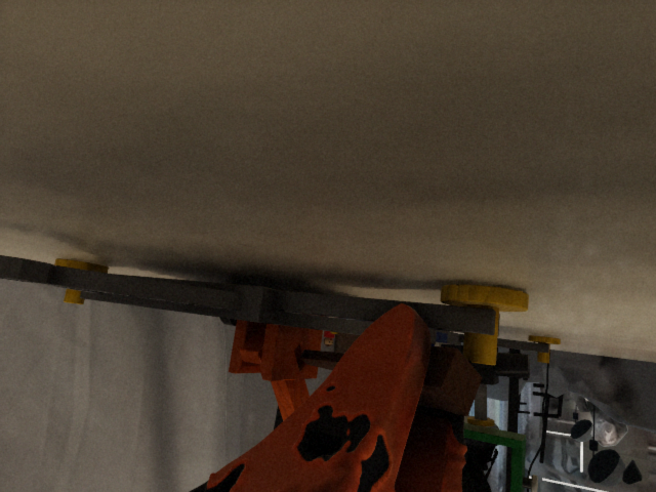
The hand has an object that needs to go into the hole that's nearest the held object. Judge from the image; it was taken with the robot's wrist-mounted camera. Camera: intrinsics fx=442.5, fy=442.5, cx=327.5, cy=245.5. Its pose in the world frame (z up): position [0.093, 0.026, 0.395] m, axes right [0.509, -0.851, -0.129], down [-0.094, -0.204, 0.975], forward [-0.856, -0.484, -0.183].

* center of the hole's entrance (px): [300, 356]
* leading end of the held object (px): [305, 356]
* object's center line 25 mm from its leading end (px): [347, 363]
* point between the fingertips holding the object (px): [409, 366]
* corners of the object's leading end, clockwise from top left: [304, 348], [312, 356], [307, 365], [299, 357]
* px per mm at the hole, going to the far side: 1.4
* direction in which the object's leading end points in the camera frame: [-0.61, 0.10, 0.78]
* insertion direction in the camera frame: [-0.86, 0.00, 0.50]
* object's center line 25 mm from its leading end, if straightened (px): [363, 365]
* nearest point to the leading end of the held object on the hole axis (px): [305, 357]
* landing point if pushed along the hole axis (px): [301, 356]

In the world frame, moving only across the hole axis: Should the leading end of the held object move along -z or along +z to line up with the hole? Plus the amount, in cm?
0.0 cm

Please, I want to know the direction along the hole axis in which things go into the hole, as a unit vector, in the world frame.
[-0.87, 0.49, 0.02]

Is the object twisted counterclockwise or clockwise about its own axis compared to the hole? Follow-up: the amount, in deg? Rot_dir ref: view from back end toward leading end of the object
Unclear from this view: probably between 11.0° counterclockwise and 43.0° counterclockwise. I'd look again from closer, or from another side.

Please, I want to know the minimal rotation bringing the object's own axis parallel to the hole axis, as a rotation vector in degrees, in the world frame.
[-1, -1, -23]

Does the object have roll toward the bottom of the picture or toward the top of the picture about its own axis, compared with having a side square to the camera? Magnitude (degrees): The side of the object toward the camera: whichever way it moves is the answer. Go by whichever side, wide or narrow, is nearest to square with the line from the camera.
Hard to tell from this view: somewhere between 54.0° up and 23.0° up. A closer look or another angle would help.

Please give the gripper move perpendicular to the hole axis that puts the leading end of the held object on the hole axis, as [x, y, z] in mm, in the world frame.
[0.1, 0.2, 0.2]

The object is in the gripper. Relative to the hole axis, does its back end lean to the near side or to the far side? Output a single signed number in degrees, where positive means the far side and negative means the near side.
-22.7

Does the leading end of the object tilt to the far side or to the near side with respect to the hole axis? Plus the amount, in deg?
22.7° to the far side

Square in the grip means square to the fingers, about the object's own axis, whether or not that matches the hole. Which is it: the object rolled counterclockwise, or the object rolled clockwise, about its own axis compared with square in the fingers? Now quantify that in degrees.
Unclear from this view: somewhere between 24.0° clockwise and 7.0° counterclockwise. A closer look or another angle would help.
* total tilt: 22.7°
